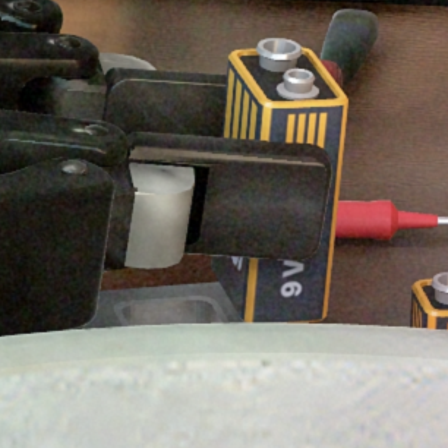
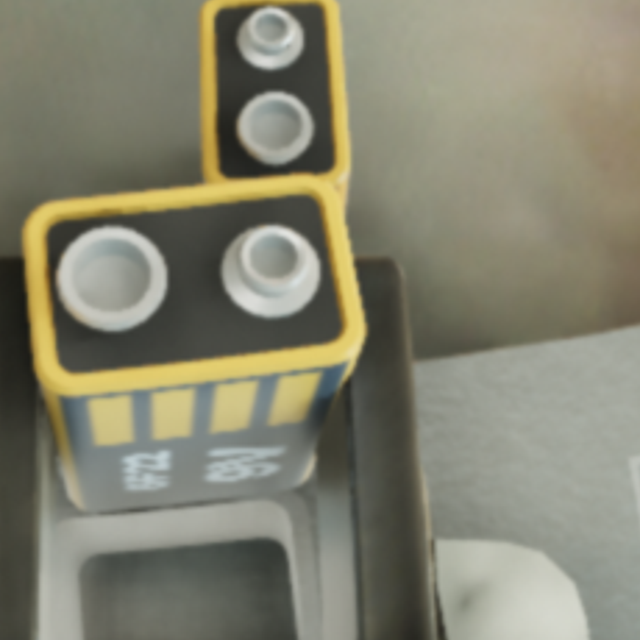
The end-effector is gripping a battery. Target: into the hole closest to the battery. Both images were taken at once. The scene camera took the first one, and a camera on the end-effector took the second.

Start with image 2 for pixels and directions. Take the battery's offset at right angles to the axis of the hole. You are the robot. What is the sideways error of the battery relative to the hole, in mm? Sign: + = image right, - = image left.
+1.7 mm
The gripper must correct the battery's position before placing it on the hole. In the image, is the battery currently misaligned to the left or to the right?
To the right
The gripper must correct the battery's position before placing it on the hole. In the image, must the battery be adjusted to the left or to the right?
To the left
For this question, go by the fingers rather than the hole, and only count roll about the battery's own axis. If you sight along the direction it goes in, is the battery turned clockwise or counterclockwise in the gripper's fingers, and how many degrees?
Counterclockwise, 7 degrees
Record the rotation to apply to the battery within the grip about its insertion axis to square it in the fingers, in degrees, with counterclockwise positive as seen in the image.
-7°
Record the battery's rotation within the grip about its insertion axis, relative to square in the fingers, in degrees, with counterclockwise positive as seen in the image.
+7°
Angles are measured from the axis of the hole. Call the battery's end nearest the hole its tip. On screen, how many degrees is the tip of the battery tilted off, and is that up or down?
2°, down
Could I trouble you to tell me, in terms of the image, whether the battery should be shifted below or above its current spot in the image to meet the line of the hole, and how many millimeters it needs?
Below, 16.5 mm
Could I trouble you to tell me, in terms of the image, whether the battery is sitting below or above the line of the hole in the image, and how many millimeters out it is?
Above, 16.5 mm
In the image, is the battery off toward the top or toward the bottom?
Top
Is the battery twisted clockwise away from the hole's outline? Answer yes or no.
No
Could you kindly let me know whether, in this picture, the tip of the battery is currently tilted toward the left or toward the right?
The tip is tilted toward the left.
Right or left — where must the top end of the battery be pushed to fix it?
It must be pushed to the left.
